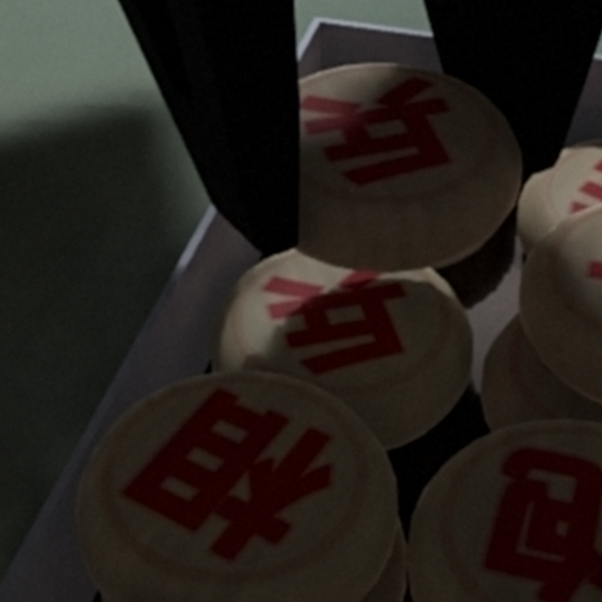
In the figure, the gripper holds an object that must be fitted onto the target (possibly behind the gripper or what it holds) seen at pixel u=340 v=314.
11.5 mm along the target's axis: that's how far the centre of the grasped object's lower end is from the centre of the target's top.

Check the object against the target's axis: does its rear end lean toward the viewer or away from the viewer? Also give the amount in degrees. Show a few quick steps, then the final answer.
If it were straight, the object would be seen about 52° from end-on
It's seen about 51° from end-on
Its rear end leans 52 - 51 = 1° toward the viewer, so its lower end points away from the viewer
Answer: 1 degree toward
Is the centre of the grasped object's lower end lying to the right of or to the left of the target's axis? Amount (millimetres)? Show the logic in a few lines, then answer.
Lower end at (380, 195), target at (340, 314)
Gap along the axis ≈ 11.5 mm
Pushed straight on, it lands at (378, 282)
Its miss has a component of 38.2 px to the right
Scale that way ≈ 9.87 px/mm
Offset = 38.2 / 9.87 = 3.9 mm
Answer: 3.9 mm right
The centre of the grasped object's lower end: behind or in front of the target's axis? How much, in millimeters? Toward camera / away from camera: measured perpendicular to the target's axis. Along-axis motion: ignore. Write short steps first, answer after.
Lower end at (380, 195), target at (340, 314)
Gap along the axis ≈ 11.5 mm
Pushed straight on, it lands at (378, 282)
Its miss has a component of 32.0 px away from the viewer
Scale that way ≈ 6.65 px/mm
Offset = 32.0 / 6.65 = 4.8 mm
Answer: 4.8 mm behind
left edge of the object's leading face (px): (251, 193)
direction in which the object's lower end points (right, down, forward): [0.04, 0.79, 0.61]
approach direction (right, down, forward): [0.04, 0.81, 0.59]
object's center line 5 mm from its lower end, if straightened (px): (380, 154)
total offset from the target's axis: 6.2 mm
